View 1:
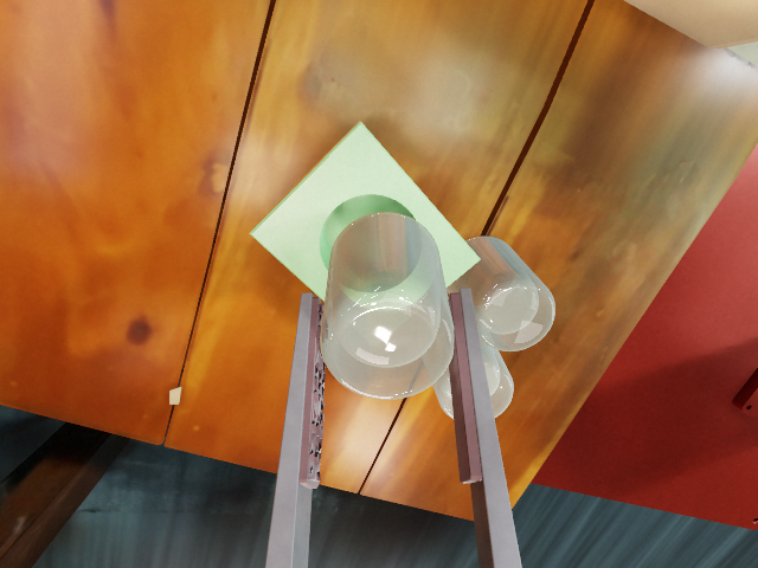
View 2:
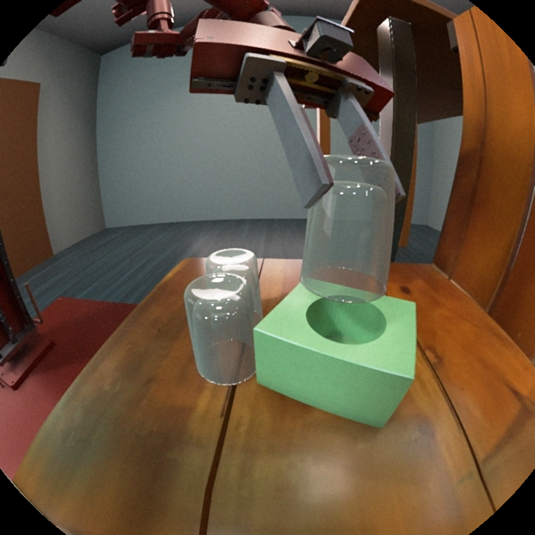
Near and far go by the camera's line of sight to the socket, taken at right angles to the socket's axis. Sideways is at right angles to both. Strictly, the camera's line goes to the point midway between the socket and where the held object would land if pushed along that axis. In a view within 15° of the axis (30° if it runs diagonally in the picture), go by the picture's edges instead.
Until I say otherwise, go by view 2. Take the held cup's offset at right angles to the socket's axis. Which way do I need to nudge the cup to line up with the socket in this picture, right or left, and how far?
Right, 5 mm
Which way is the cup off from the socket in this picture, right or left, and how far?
Left, 5 mm
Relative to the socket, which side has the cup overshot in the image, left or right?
Left
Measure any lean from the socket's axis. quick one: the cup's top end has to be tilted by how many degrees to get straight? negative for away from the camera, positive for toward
+4°
